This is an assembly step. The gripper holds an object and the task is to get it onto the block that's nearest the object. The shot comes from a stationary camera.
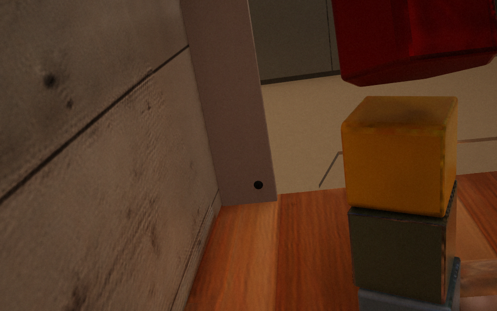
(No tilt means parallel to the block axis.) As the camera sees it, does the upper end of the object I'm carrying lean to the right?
No
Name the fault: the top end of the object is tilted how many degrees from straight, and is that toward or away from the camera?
21.6 degrees away from the camera
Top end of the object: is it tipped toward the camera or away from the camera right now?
away
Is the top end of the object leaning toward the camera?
No
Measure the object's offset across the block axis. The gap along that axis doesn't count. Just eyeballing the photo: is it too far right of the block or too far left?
It's too far right.
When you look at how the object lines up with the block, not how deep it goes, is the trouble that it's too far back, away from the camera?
No
